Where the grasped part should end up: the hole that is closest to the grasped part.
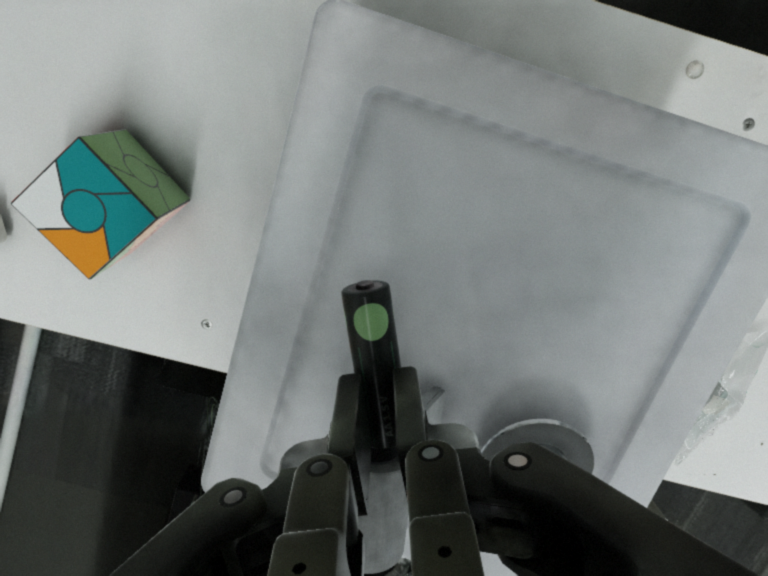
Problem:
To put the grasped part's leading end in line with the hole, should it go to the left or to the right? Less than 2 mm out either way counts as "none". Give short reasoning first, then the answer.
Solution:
Leading end at x=388, y=438, hole at x=375, y=446
Gap along the axis ≈ 3.3 mm
Pushed straight in, it lands at x=387, y=447
Its miss has a component of 11.4 px to the right
Scale that way ≈ 3.2 px/mm
Offset = 11.4 / 3.2 = 3.6 mm
Final answer: Left
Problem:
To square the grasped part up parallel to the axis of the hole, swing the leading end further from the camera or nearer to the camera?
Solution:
Further
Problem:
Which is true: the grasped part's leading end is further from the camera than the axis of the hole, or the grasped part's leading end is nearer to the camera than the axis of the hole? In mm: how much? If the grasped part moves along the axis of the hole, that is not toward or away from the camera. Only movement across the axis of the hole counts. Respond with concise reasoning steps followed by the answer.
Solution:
Leading end at x=388, y=438, hole at x=375, y=446
Gap along the axis ≈ 3.3 mm
Pushed straight in, it lands at x=387, y=447
Its miss has a component of 0.9 px further from the camera
Scale that way ≈ 1.91 px/mm
Offset = 0.9 / 1.91 = 0.5 mm
Final answer: Further, 0.5 mm
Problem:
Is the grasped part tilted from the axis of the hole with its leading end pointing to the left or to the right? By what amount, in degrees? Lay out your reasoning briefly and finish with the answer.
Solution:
Leading end at x=388, y=438
50 mm back along its center line: x=364, y=284
If it were straight, that would be at x=405, y=287
The difference has a component of 41.0 px to the left
At about 3.52 px/mm, that's 41.0 / 3.52 = 11.6 mm
Its back end leans asin(11.6 / 50) = 13° that way, so its leading end points to the right
Final answer: Right, 13 degrees
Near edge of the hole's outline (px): x=374, y=461
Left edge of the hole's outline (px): x=351, y=444
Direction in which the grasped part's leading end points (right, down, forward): [0.14, 0.95, 0.27]
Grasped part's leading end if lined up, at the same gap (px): x=376, y=437
